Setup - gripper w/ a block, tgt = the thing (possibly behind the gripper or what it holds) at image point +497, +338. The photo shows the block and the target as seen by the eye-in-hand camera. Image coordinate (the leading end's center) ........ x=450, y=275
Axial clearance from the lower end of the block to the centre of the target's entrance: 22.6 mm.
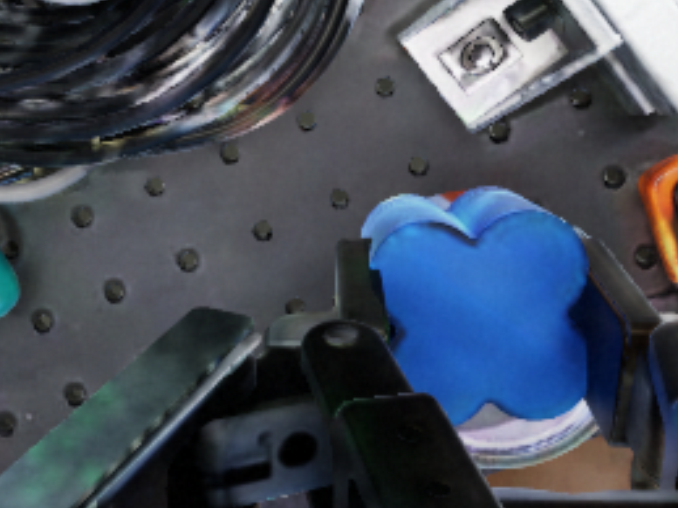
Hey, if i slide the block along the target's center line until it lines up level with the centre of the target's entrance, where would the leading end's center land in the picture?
x=438, y=259

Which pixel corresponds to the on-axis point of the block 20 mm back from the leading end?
x=464, y=296

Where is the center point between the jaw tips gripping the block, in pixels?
x=463, y=281

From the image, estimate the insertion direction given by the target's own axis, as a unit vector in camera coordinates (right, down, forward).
[0.08, -0.10, 0.99]

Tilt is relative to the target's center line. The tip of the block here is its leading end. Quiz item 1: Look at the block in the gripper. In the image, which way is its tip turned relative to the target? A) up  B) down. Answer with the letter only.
A

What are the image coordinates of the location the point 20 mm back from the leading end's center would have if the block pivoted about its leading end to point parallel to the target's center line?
x=464, y=293

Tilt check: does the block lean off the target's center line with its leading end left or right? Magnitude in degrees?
0 deg

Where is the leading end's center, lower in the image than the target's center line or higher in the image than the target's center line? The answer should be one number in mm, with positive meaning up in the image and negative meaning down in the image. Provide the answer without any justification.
19.1

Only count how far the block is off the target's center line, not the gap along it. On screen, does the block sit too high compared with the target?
Yes

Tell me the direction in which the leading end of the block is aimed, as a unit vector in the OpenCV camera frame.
[0.08, -0.13, 0.99]

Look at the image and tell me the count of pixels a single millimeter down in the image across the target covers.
4.1
